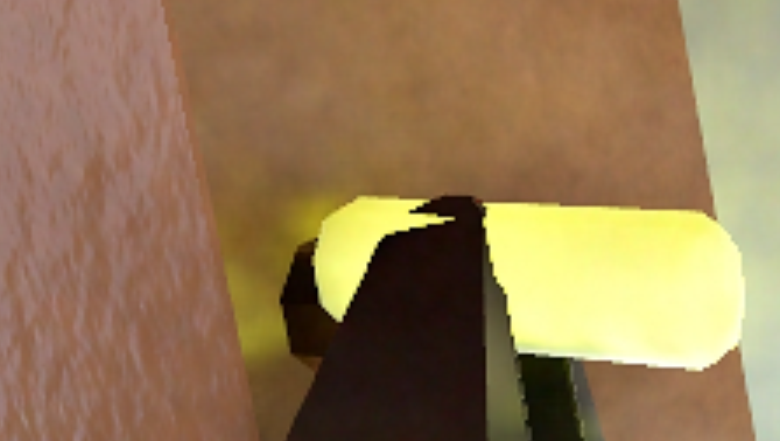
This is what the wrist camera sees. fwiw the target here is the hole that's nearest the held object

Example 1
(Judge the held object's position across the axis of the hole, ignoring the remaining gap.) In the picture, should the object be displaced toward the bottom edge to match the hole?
Yes

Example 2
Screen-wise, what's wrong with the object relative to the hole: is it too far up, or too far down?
It's too far up on the screen.

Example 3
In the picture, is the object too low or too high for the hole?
It's too high in the picture.

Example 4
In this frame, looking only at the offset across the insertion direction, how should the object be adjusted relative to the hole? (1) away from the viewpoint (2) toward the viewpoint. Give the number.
2
